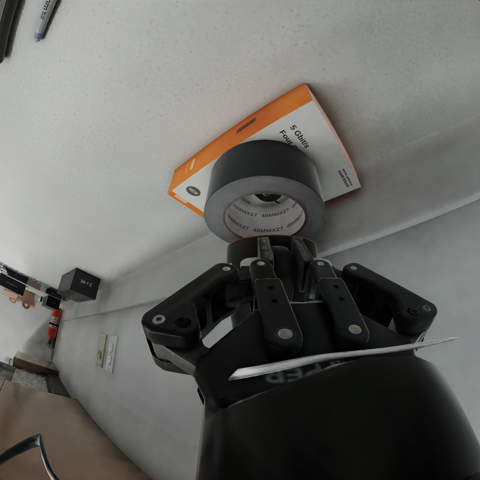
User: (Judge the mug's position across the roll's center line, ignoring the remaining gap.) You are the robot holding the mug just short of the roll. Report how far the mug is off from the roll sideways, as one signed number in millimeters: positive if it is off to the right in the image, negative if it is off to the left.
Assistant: +6 mm
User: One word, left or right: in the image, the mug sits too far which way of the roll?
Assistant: right
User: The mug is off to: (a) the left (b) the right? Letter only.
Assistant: b
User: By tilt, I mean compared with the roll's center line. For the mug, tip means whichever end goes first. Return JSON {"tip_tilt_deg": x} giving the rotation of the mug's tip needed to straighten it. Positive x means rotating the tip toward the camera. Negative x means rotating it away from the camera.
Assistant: {"tip_tilt_deg": -14.4}
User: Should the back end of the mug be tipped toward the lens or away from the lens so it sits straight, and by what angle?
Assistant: Toward the lens, 14.4°
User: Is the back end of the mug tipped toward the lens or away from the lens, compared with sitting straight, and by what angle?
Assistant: Away from the lens, 14.4°
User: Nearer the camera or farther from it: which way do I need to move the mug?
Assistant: Nearer the camera.
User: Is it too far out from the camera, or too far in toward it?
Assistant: Too far out from the camera, 20 mm.
